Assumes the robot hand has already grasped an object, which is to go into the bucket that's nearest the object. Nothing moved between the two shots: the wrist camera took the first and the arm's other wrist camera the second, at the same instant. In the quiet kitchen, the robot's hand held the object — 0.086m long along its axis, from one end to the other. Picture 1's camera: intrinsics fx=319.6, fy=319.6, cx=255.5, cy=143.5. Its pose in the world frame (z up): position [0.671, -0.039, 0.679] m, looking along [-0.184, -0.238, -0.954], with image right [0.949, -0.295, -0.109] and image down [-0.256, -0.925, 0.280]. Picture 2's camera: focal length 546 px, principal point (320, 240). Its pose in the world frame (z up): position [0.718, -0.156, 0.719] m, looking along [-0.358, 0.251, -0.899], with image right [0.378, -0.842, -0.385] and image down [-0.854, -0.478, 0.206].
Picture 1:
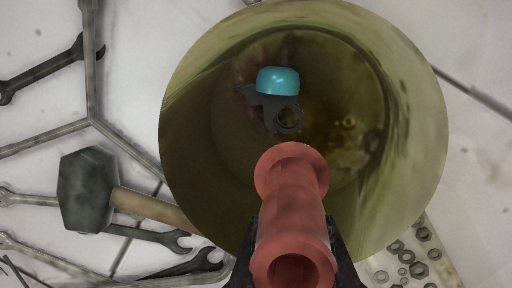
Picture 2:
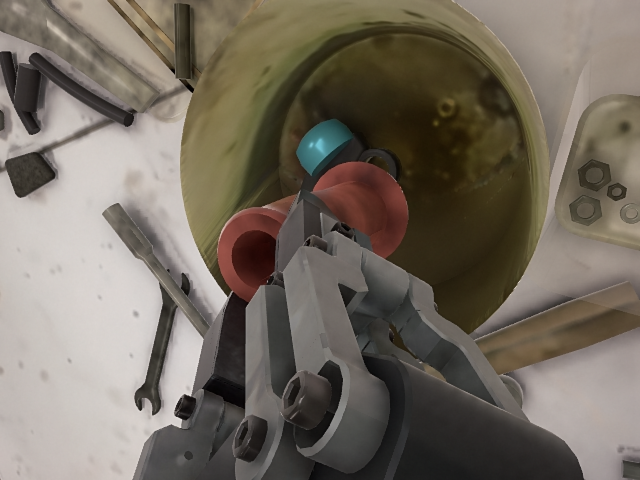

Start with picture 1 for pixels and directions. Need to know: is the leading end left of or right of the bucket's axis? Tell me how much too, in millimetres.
2.6 mm left

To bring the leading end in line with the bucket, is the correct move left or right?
right

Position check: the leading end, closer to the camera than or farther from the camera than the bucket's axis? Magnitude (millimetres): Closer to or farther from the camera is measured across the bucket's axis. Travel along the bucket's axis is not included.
14.5 mm farther

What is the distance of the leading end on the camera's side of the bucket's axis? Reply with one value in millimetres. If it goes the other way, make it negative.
-14.5
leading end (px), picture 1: (291, 176)
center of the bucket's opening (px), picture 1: (295, 150)
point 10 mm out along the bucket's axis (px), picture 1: (295, 156)
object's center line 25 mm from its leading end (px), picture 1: (291, 195)
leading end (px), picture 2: (358, 213)
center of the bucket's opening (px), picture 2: (340, 184)
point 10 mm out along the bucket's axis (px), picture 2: (331, 187)
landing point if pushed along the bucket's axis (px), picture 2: (361, 211)
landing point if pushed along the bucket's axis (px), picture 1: (291, 174)
